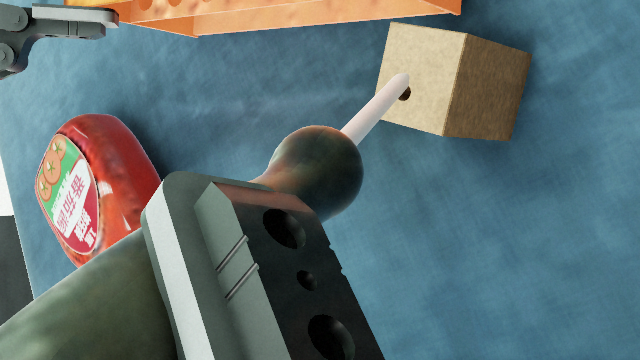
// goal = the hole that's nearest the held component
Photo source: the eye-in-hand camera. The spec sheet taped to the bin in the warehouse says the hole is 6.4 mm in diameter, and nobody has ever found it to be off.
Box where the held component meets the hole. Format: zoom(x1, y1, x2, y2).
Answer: zoom(340, 10, 500, 170)
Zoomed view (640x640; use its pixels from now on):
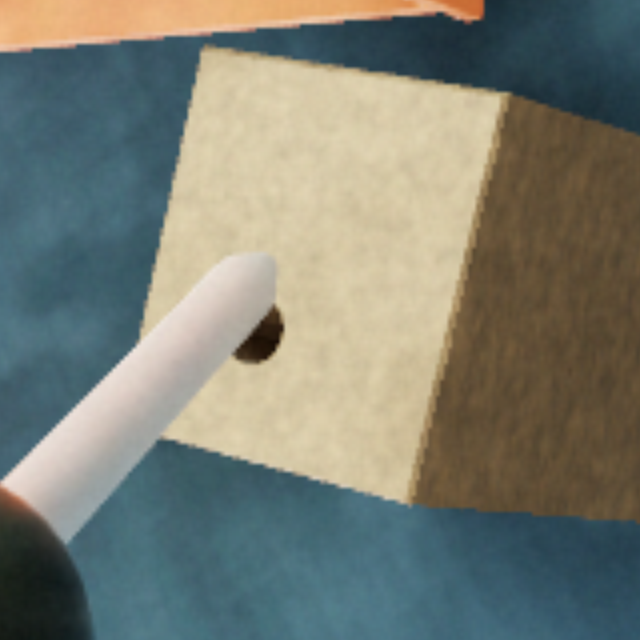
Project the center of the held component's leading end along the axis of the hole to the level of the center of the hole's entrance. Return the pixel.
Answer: [345, 282]
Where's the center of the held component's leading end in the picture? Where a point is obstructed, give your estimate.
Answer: [262, 267]
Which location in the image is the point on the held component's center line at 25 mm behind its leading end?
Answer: [187, 348]
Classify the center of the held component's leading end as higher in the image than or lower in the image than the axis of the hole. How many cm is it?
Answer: Higher, 0.6 cm
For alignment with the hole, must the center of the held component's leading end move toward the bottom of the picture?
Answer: Yes
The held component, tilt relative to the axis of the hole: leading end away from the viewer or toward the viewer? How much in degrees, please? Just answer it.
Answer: Away, 22.9°
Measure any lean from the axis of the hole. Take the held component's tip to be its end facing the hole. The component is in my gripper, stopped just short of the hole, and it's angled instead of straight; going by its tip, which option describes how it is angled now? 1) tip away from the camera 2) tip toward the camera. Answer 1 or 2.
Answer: 1
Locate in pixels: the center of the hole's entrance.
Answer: [253, 330]
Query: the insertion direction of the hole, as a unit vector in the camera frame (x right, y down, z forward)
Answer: [0.65, -0.01, 0.76]
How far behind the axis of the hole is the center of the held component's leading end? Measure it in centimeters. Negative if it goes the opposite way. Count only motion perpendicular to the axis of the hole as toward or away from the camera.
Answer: -0.9
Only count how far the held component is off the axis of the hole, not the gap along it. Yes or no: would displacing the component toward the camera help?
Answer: No
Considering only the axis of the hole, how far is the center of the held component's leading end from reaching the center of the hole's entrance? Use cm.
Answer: 1.3 cm
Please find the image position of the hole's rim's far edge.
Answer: [225, 324]
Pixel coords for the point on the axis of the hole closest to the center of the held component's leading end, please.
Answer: [169, 316]
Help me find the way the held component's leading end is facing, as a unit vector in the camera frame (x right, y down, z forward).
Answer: [0.34, -0.38, 0.86]
